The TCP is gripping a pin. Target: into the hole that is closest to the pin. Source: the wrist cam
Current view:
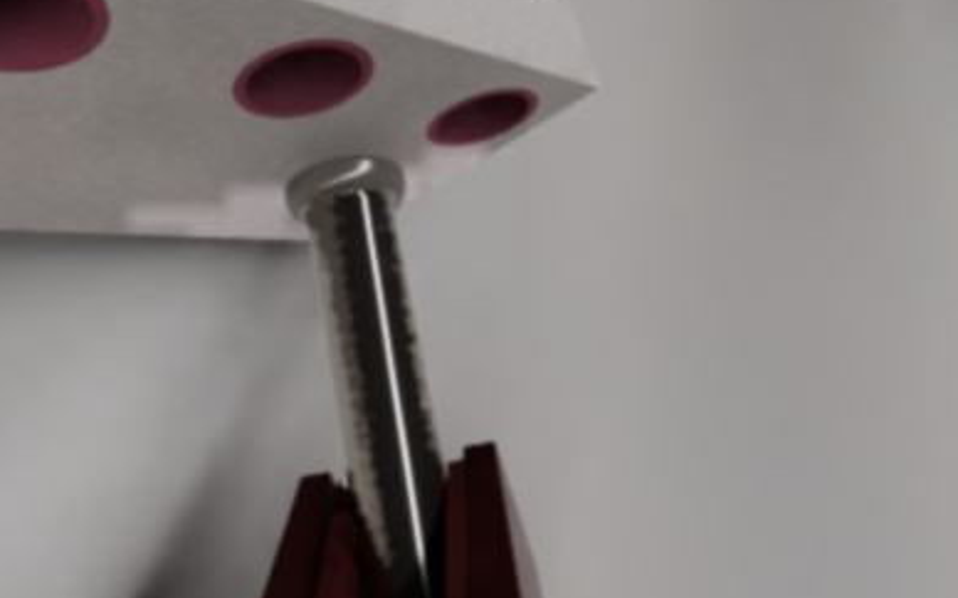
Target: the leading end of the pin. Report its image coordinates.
x=343, y=180
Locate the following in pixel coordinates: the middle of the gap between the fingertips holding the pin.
x=419, y=529
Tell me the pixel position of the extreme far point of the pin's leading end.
x=347, y=201
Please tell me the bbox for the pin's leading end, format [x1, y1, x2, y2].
[283, 152, 402, 203]
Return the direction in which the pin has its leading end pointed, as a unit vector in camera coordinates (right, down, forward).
[-0.17, -0.94, 0.31]
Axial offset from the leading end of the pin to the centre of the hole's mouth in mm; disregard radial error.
16 mm
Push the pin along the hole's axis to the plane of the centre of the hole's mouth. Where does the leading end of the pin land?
x=318, y=78
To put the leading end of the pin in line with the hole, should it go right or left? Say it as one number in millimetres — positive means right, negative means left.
-2
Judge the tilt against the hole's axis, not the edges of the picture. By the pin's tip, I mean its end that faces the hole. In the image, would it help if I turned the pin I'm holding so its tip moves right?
No
